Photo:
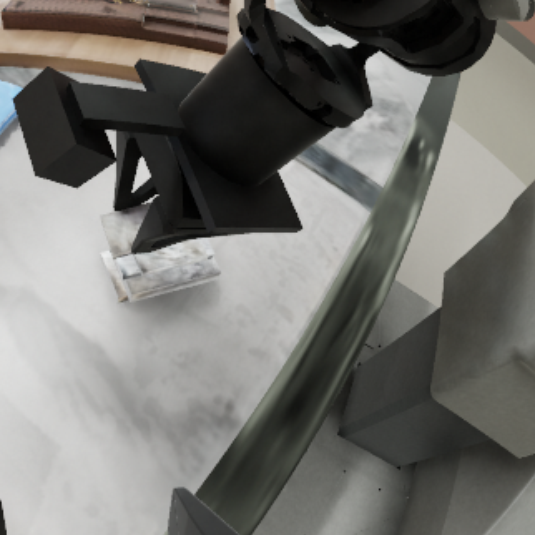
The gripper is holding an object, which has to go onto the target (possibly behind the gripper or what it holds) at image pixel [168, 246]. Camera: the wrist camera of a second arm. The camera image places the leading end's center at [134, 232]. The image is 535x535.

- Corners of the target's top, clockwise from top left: [127, 237], [191, 223], [208, 256], [142, 273]
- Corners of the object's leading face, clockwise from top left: [101, 220], [154, 206], [168, 244], [113, 259]
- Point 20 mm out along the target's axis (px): [172, 230]
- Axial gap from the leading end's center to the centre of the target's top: 26.4 mm
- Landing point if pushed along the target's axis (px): [131, 253]
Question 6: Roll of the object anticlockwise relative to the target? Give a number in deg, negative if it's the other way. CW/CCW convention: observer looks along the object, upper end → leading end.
-3
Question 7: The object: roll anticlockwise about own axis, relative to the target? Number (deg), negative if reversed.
-3
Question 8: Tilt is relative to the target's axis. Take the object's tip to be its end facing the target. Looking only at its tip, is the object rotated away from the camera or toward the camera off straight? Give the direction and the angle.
Away from the camera, 15°
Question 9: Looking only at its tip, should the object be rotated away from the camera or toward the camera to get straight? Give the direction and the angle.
Toward the camera, 15°
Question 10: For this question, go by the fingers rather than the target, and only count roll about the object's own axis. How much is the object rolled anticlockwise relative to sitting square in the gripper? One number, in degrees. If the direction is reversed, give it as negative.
-1
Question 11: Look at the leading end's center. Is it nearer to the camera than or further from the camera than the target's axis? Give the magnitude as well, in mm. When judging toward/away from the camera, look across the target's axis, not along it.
12.6 mm nearer
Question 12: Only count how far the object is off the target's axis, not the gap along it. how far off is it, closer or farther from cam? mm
closer, 12.6 mm
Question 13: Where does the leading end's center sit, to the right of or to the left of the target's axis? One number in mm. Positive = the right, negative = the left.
-25.3
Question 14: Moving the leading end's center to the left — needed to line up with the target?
No
